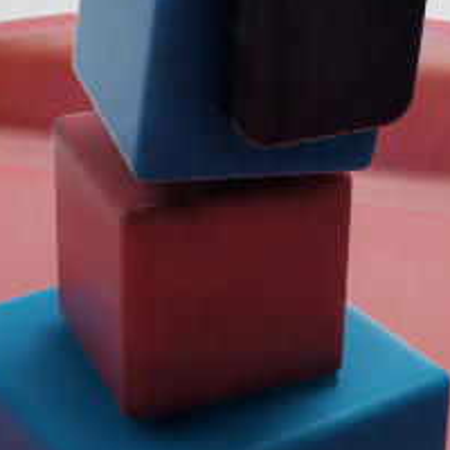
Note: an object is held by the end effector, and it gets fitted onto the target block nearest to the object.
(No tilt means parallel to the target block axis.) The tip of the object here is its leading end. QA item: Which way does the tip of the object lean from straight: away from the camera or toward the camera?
The tip leans 3° away from the camera.
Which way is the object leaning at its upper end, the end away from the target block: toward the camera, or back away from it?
Toward the camera
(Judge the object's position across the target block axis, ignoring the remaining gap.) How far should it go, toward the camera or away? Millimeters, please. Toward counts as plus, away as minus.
-4 mm
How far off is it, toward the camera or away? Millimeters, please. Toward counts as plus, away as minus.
+4 mm
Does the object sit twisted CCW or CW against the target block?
It sits twisted 2° CW.
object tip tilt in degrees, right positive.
-7
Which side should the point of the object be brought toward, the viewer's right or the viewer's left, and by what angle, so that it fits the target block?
The viewer's right, 7°
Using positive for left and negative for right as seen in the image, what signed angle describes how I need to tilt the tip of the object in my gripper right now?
-7°
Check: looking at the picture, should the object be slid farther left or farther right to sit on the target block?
Farther left
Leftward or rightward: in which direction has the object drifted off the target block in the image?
Rightward
